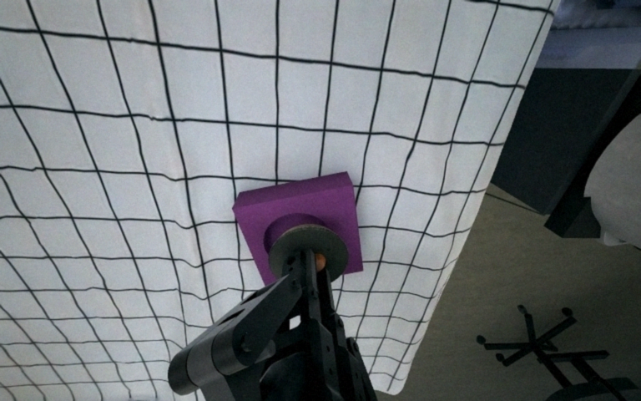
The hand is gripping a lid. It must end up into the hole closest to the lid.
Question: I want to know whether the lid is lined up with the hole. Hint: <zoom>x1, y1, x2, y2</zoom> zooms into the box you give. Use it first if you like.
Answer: <zoom>220, 140, 380, 300</zoom>
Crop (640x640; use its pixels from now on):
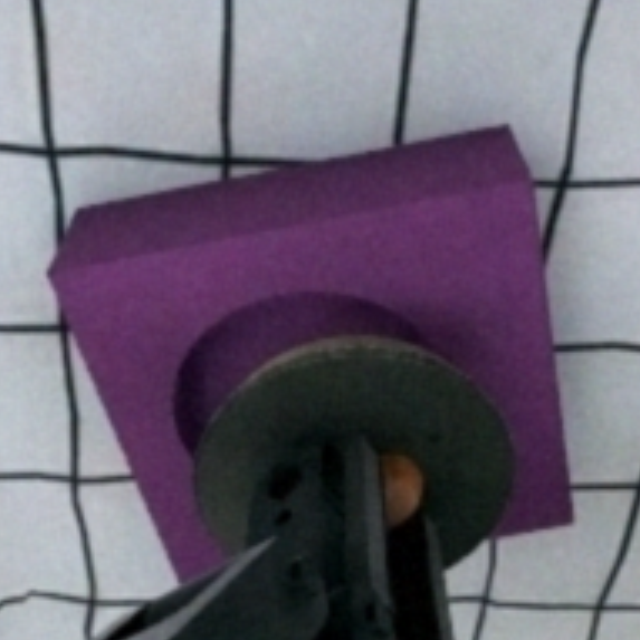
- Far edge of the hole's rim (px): (316, 509)
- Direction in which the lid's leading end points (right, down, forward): [-0.08, -0.48, 0.87]
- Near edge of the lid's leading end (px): (352, 332)
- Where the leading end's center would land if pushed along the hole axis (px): (350, 374)
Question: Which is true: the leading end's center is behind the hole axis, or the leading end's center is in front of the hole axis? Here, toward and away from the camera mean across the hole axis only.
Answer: In front
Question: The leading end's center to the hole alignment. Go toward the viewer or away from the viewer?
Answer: Away
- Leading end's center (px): (354, 443)
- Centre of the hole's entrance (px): (312, 408)
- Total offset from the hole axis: 12.3 mm
